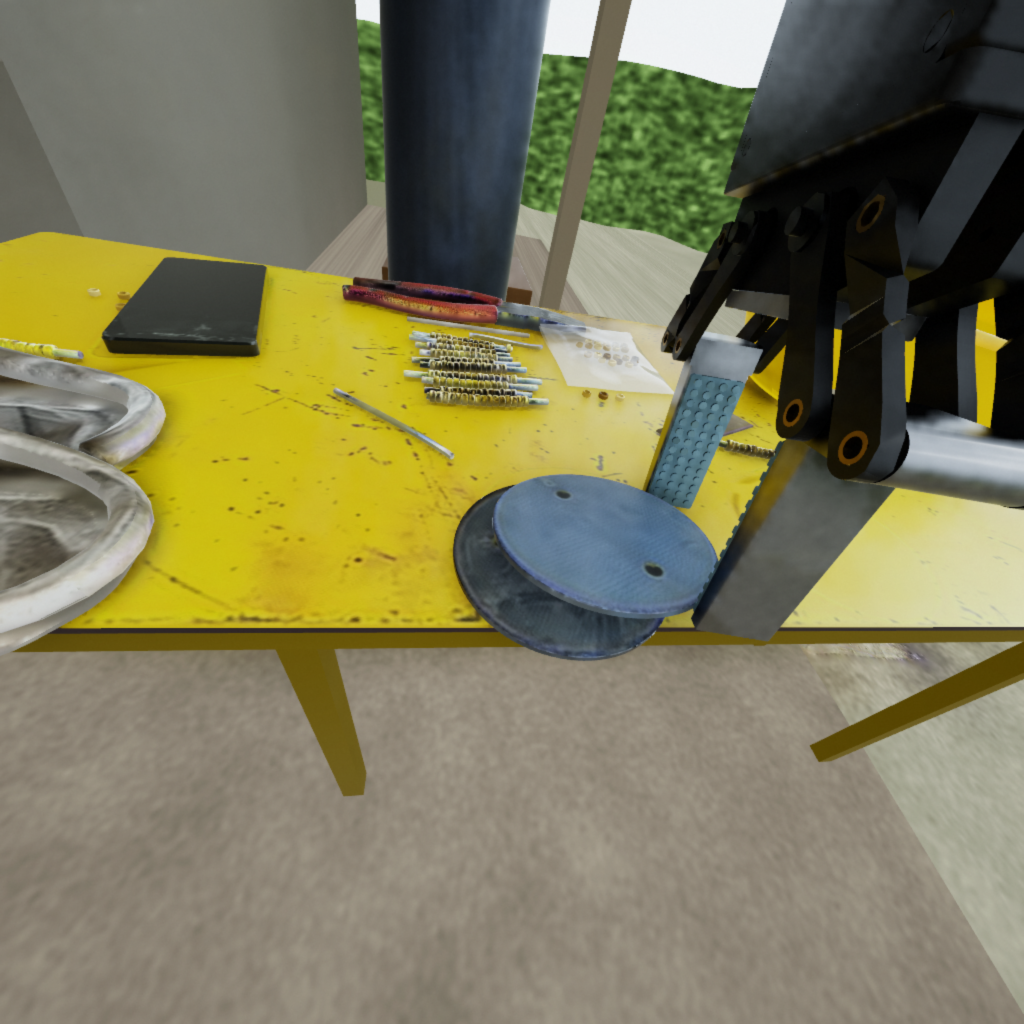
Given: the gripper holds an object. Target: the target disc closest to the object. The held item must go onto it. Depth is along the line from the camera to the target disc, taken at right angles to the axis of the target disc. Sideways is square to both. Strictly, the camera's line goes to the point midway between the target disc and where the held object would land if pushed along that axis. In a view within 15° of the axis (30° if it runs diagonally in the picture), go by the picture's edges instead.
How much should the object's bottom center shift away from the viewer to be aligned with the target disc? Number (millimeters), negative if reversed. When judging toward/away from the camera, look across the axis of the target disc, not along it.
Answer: -9.7

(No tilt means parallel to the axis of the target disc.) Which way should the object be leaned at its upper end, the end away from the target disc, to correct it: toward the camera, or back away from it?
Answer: Toward the camera

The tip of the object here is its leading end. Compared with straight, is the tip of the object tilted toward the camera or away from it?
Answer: The tip is tilted 8° toward the camera.

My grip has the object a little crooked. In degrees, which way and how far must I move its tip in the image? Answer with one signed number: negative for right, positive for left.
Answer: 6°

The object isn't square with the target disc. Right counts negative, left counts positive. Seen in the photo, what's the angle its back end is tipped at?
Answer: 6°

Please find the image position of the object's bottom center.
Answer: [601, 532]

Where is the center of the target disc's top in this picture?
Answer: [563, 553]

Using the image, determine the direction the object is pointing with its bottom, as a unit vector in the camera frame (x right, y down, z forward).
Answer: [-0.13, 0.83, 0.55]

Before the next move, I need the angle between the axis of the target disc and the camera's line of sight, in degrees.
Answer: 44

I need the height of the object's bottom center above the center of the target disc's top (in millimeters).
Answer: 9.5

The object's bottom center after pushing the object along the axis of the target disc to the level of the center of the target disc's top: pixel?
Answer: [594, 548]
